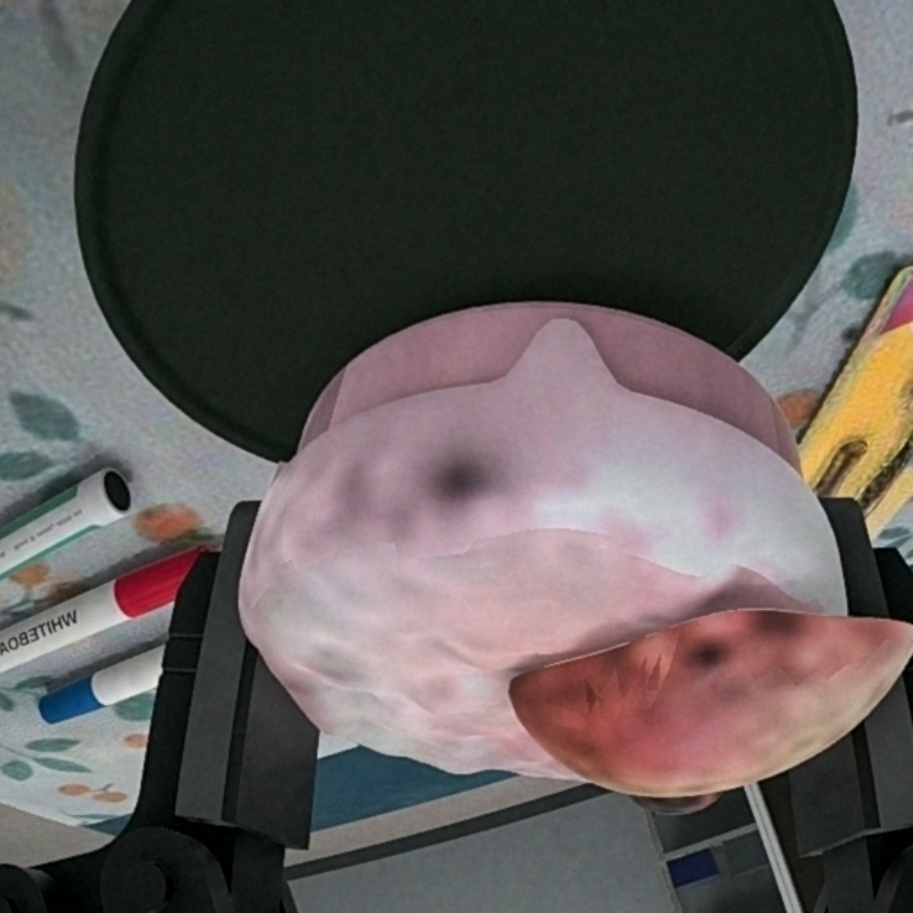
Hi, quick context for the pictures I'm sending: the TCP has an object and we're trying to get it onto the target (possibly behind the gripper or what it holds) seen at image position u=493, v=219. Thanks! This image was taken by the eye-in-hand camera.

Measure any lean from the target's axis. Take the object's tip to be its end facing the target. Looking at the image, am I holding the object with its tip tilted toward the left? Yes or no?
No
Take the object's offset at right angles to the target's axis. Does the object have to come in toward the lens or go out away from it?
in
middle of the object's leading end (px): [549, 485]
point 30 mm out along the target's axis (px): [575, 425]
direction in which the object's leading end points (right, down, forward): [0.05, -0.86, 0.51]
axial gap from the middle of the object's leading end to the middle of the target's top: 11 mm
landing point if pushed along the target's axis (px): [528, 423]
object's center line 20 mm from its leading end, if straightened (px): [594, 623]
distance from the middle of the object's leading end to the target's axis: 33 mm
